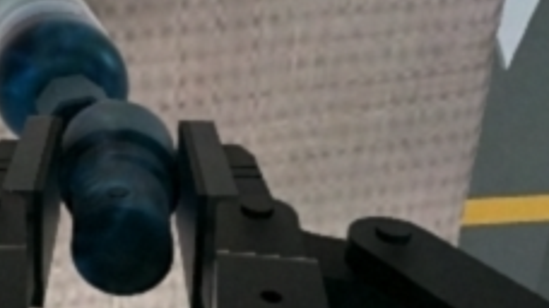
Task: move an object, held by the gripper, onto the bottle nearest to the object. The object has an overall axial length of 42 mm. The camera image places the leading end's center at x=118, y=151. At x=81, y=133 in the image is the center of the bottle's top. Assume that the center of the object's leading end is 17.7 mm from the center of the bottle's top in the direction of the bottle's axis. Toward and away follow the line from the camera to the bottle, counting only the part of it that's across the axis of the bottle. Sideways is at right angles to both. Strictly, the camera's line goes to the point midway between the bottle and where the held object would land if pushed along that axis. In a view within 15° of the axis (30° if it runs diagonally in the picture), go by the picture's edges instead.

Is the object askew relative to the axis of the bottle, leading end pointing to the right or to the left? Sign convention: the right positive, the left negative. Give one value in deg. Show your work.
Leading end at x=118, y=151
30 mm back along its center line: x=116, y=217
If it were straight, that would be at x=152, y=217
The difference has a component of 32.2 px to the left
At about 5.55 px/mm, that's 32.2 / 5.55 = 5.8 mm
Its tail end leans asin(5.8 / 30) = 11° that way, so its leading end points to the right
Answer: +11
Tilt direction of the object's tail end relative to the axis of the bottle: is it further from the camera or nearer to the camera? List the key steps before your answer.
Leading end at x=118, y=151
30 mm back along its center line: x=116, y=217
If it were straight, that would be at x=152, y=217
The difference has a component of 13.2 px nearer to the camera
At about 4.81 px/mm, that's 13.2 / 4.81 = 2.7 mm
Its tail end leans asin(2.7 / 30) = 5° that way, so its leading end points further from the camera
Answer: nearer
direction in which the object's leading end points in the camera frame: [0.04, -0.32, 0.95]
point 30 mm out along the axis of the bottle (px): x=105, y=189
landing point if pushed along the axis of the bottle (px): x=103, y=121
